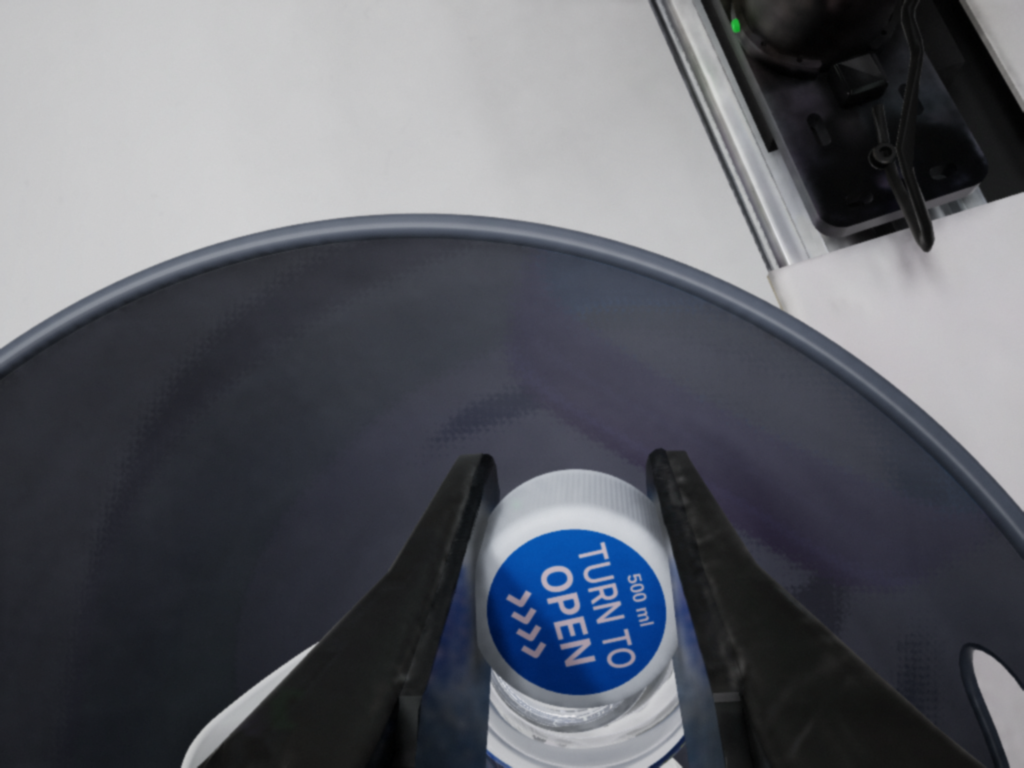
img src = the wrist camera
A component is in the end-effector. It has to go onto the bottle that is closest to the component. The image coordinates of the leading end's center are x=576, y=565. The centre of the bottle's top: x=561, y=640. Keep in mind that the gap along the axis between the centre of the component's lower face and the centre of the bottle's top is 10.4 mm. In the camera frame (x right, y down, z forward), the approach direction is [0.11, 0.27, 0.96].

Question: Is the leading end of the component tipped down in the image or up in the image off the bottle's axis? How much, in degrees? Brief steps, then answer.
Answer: Leading end at x=576, y=565
10 mm back along its center line: x=576, y=593
If it were straight, that would be at x=573, y=560
The difference has a component of 32.5 px down in the image
At about 7.11 px/mm, that's 32.5 / 7.11 = 4.6 mm
Its rear end leans asin(4.6 / 10) = 27° that way, so its leading end points up in the image
So: 27 degrees up
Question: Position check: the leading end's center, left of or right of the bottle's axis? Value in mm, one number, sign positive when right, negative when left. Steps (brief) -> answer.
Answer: Leading end at x=576, y=565, bottle at x=561, y=640
Gap along the axis ≈ 10.4 mm
Pushed straight on, it lands at x=579, y=569
Its miss has a component of 18.4 px right
Scale that way ≈ 6.08 px/mm
Offset = 18.4 / 6.08 = 3.0 mm
So: +3.0
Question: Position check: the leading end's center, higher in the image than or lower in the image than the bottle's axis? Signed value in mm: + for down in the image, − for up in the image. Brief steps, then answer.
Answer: Leading end at x=576, y=565, bottle at x=561, y=640
Gap along the axis ≈ 10.4 mm
Pushed straight on, it lands at x=579, y=569
Its miss has a component of 70.6 px up in the image
Scale that way ≈ 6.26 px/mm
Offset = 70.6 / 6.26 = 11.3 mm
So: -11.3
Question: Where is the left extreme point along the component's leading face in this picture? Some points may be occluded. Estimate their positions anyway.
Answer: x=476, y=566
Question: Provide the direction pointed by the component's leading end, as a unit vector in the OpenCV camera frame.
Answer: [0.08, -0.20, 0.98]
